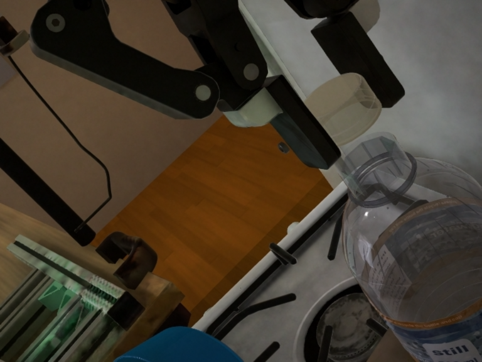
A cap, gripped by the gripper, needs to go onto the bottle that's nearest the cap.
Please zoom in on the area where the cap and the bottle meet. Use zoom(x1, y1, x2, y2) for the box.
zoom(310, 60, 450, 200)
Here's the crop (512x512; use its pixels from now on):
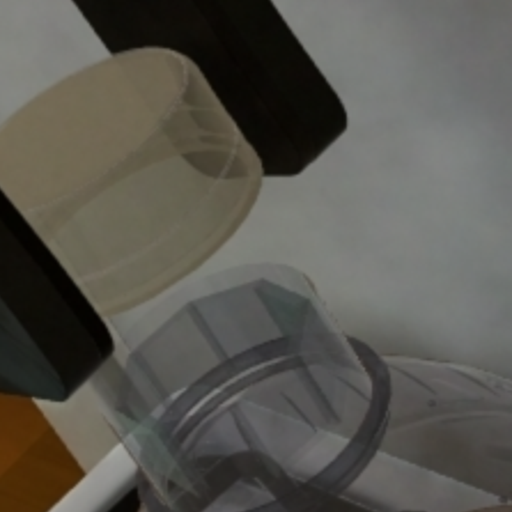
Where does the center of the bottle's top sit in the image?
[209, 354]
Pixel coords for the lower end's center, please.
[137, 231]
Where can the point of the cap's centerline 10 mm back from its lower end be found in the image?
[87, 155]
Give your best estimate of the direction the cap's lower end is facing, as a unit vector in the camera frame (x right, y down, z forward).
[0.56, 0.71, 0.42]
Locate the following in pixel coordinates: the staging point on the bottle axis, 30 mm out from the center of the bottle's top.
[63, 131]
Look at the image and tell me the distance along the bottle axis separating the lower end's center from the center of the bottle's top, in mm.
13.8 mm
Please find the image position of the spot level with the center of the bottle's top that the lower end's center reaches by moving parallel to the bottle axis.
[202, 330]
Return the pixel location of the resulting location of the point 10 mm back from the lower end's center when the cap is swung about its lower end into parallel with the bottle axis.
[89, 157]
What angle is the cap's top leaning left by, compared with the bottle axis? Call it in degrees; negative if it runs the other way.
0
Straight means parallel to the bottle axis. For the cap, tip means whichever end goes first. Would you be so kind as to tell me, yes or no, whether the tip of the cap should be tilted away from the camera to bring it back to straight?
Yes
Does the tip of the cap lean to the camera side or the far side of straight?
It leans to the camera side, by 2°.
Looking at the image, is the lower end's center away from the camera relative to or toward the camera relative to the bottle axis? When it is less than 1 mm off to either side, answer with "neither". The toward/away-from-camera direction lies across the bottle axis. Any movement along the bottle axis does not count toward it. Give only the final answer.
Away
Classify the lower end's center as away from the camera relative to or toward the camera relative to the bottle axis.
Away
